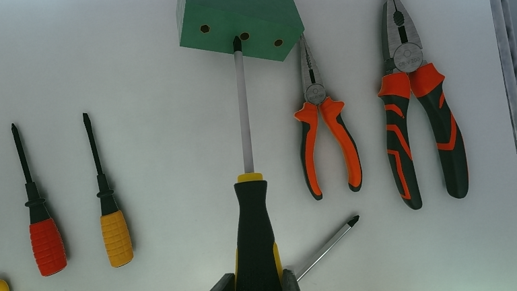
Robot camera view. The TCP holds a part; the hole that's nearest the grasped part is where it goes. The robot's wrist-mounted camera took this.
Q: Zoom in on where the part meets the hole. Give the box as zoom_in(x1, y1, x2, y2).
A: zoom_in(160, 0, 260, 100)
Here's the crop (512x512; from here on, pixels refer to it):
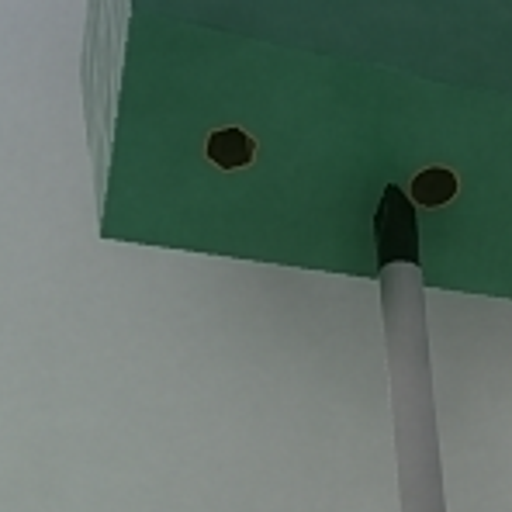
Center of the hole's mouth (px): x=433, y=187
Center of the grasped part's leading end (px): x=392, y=187
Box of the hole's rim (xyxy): [410, 167, 456, 206]
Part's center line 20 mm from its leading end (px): x=403, y=309
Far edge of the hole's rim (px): x=438, y=205
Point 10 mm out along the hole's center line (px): x=447, y=239
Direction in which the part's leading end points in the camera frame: [-0.10, -0.97, 0.23]
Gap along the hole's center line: 0.6 mm
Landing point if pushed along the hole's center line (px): x=391, y=184
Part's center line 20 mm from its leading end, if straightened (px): x=417, y=295
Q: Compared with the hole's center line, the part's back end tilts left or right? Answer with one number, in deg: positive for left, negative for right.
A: +7
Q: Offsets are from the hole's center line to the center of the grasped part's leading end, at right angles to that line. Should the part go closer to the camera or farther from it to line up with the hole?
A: Farther
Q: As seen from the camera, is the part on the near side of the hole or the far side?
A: near
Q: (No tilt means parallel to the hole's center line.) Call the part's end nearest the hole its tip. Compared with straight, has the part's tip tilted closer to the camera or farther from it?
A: Closer to the camera.
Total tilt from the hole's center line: 10°
